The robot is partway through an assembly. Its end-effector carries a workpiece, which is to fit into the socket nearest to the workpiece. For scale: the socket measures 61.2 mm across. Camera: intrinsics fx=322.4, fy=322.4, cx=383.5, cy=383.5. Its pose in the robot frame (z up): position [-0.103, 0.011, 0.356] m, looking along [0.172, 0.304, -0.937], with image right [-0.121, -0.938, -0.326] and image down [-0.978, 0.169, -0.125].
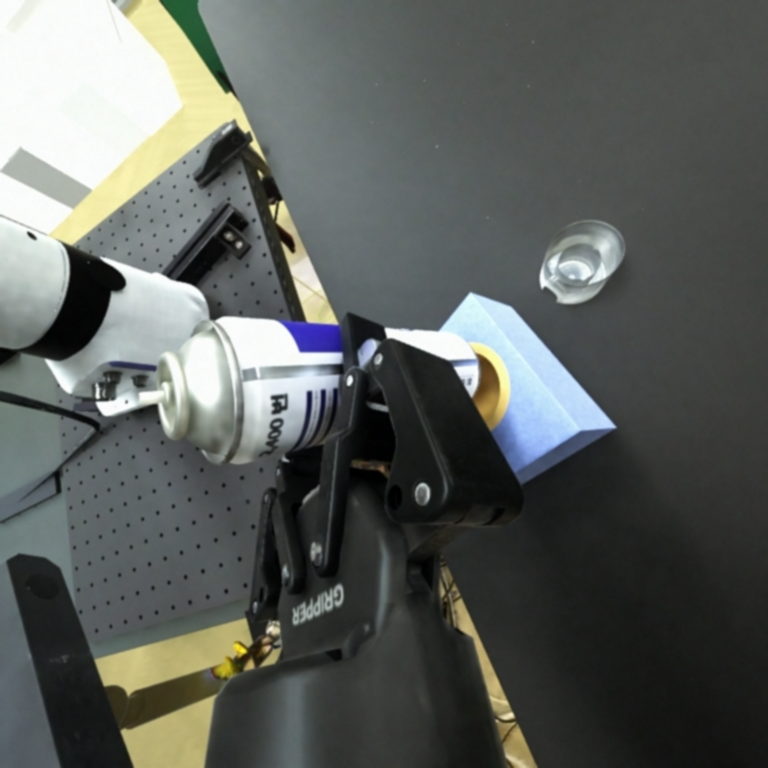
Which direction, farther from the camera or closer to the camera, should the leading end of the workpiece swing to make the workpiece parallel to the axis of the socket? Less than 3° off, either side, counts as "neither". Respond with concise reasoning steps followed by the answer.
Leading end at [445, 372]
50 mm back along its center line: [402, 376]
If it were straight, that would be at [395, 367]
The difference has a component of 7.1 px closer to the camera
At about 0.97 px/mm, that's 7.1 / 0.97 = 7.3 mm
Its rear end leans asin(7.3 / 50) = 8° that way, so its leading end points farther from the camera
So: closer
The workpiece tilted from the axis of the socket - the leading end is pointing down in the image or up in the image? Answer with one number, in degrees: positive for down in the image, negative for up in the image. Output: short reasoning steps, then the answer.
Leading end at [445, 372]
50 mm back along its center line: [402, 376]
If it were straight, that would be at [395, 367]
The difference has a component of 8.5 px down in the image
At about 1.51 px/mm, that's 8.5 / 1.51 = 5.6 mm
Its rear end leans asin(5.6 / 50) = 6° that way, so its leading end points up in the image
So: -6
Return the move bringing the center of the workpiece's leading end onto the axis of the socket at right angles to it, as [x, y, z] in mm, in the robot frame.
[-12.6, 0.7, 0.2]
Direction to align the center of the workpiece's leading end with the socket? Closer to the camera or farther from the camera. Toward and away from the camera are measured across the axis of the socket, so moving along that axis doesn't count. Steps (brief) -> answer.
Leading end at [445, 372], socket at [466, 390]
Gap along the axis ≈ 22.2 mm
Pushed straight in, it lands at [464, 374]
Its miss has a component of 3.1 px farther from the camera
Scale that way ≈ 1.0 px/mm
Offset = 3.1 / 1.0 = 3.1 mm
So: closer
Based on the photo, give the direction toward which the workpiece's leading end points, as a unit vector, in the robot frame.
[0.11, -0.45, -0.88]
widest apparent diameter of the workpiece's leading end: 76 px
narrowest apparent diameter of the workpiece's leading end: 65 px
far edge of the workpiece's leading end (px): [416, 371]
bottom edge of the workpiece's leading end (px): [444, 410]
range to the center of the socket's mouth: 26.6 cm
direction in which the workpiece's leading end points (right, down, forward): [0.70, -0.07, 0.71]
